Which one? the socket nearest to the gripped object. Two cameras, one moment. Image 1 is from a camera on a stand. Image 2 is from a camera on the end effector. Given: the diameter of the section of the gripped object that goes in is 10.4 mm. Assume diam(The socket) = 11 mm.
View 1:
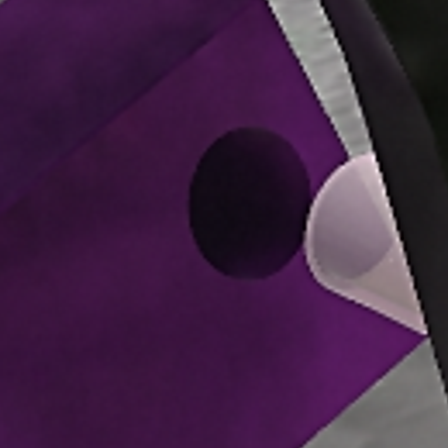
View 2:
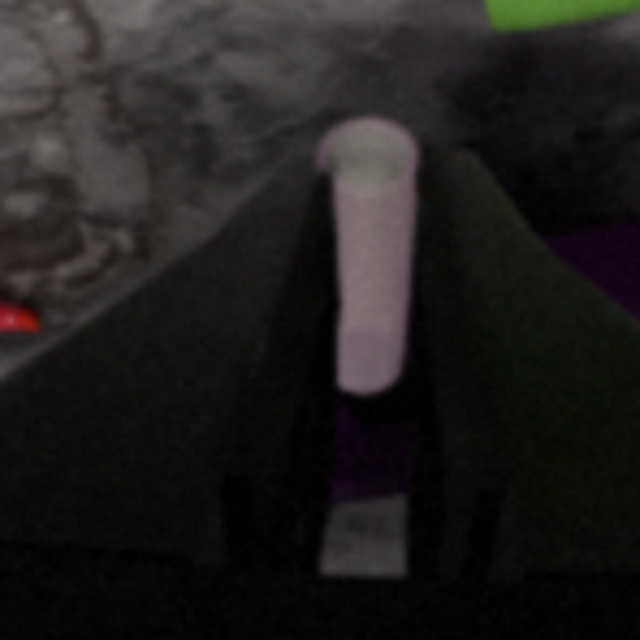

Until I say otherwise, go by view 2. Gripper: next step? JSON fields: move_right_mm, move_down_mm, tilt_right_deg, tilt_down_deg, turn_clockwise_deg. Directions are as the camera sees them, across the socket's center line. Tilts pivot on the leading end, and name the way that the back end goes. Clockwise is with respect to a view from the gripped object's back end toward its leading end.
{"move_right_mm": 2.4, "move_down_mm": 2.3, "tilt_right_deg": -1, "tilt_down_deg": 18, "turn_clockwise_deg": 0}

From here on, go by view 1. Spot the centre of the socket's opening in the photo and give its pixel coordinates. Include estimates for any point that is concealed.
(250, 203)

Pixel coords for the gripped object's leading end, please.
(357, 221)

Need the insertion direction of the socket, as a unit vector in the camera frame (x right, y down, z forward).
[-0.64, -0.01, 0.77]

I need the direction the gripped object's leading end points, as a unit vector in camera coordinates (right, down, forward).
[-0.70, -0.29, 0.65]

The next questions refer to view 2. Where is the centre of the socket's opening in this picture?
(380, 388)

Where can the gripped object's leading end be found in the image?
(363, 359)

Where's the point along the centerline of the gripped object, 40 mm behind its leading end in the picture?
(368, 159)

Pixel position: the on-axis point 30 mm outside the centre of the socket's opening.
(387, 336)

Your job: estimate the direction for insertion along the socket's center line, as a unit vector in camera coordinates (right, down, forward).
[0.08, 0.43, 0.90]

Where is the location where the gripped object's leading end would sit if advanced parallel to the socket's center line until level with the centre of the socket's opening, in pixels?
(362, 372)

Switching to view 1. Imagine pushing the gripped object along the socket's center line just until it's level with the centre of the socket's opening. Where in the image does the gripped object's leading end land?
(285, 216)
